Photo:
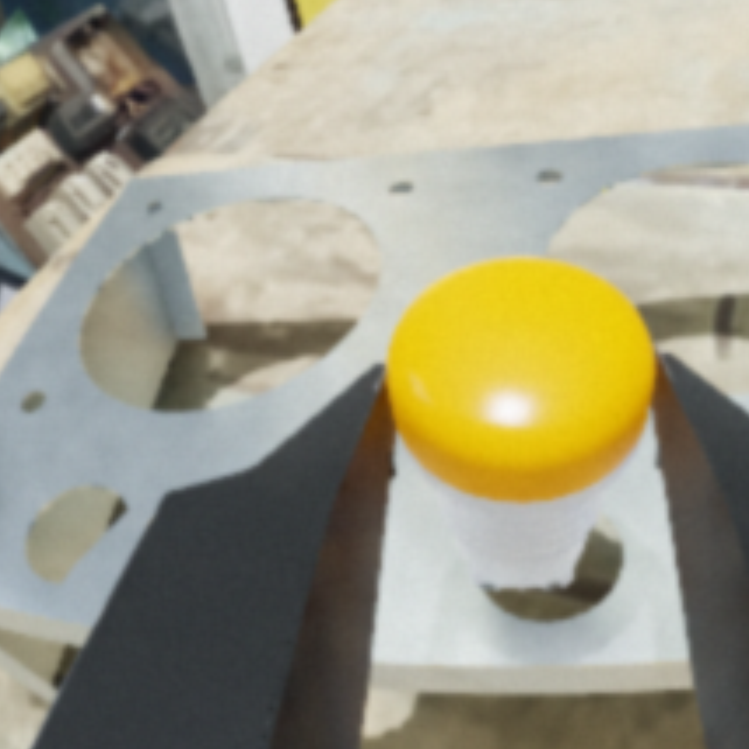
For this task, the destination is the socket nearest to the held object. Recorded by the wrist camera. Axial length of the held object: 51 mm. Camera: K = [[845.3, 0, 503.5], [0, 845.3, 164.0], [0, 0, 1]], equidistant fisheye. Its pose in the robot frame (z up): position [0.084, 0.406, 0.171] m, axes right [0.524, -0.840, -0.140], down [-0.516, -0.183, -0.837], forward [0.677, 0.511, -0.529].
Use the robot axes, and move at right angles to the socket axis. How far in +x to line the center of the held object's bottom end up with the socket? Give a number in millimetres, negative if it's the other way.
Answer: 2.9
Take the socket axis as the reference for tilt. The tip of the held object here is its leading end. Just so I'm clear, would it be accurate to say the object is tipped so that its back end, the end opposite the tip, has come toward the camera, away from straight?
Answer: Yes
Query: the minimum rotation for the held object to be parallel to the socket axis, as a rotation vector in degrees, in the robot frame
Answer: [-9, 1, 0]
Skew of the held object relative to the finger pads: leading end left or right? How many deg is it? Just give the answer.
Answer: 0°
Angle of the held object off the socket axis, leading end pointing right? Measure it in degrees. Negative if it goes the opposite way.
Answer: -6
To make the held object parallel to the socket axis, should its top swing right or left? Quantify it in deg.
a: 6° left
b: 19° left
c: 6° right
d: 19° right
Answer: a
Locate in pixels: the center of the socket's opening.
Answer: (549, 557)
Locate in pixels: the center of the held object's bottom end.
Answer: (520, 557)
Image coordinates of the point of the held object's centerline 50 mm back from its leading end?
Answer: (520, 334)
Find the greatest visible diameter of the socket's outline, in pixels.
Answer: 148 px
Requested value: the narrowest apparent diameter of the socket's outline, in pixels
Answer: 122 px
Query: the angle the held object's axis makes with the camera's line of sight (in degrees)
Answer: 26°
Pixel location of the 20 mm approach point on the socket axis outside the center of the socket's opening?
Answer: (533, 479)
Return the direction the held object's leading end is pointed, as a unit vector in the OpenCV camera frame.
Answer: [0.02, 0.79, 0.61]
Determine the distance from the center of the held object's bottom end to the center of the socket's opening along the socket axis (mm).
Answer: 2.2 mm
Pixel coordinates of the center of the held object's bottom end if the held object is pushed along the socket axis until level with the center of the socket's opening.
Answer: (522, 565)
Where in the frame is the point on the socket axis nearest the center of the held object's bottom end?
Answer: (547, 550)
